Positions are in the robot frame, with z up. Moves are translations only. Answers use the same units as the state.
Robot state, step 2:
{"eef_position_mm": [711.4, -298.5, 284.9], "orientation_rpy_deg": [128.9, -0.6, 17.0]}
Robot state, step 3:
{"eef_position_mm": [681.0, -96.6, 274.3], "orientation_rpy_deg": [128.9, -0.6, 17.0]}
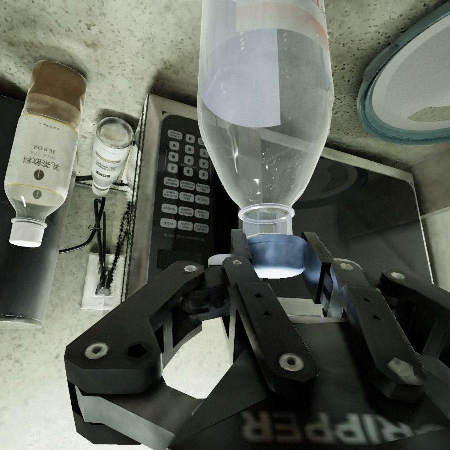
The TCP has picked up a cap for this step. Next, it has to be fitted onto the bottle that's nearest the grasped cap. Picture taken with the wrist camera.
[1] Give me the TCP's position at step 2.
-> [711.4, -298.5, 284.9]
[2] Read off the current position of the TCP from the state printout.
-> [681.0, -96.6, 274.3]
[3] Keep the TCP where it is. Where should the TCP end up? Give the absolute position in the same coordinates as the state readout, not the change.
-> [681.0, -96.6, 274.3]
